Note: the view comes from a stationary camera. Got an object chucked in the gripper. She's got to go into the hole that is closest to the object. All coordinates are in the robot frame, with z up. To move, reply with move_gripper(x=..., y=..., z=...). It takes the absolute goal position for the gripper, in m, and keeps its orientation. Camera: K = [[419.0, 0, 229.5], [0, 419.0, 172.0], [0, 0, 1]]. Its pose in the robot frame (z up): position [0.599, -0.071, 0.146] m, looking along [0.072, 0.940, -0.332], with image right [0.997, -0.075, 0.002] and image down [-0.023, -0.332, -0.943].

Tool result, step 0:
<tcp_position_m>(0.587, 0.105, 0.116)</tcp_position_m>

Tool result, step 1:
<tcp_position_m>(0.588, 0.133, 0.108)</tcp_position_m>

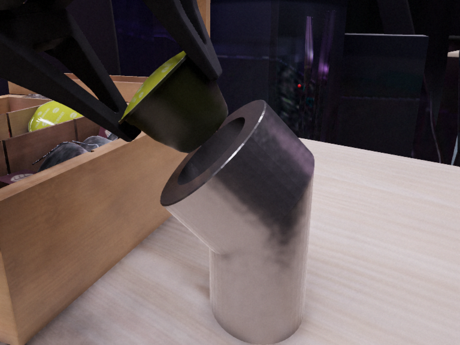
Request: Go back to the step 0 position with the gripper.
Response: move_gripper(x=0.587, y=0.105, z=0.116)
